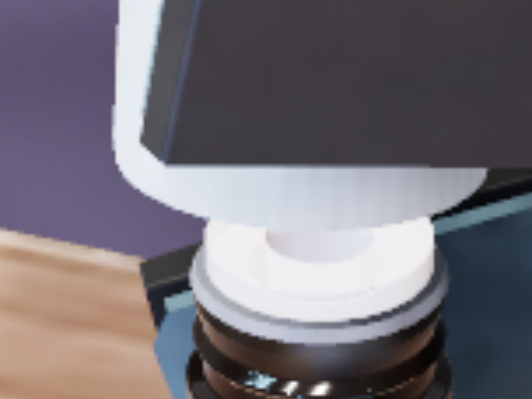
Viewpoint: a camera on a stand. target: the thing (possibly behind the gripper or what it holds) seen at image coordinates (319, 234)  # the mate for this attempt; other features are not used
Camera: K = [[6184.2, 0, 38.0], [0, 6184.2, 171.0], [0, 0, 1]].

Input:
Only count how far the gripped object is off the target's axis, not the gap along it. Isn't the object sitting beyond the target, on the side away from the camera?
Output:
No
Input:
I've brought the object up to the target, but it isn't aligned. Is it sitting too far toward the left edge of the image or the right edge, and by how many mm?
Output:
The left edge, 1 mm
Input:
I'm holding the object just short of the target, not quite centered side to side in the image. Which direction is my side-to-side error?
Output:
Leftward.
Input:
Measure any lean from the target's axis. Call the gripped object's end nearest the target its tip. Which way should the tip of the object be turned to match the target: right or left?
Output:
Right
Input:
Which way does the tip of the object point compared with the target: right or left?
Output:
Left
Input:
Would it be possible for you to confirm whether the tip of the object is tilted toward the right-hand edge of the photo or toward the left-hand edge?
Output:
It is tilted toward the left-hand edge.
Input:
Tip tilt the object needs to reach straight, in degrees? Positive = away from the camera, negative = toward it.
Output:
+7°
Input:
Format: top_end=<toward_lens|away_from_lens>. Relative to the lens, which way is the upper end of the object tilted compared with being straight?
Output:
top_end=away_from_lens
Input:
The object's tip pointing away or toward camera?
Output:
toward
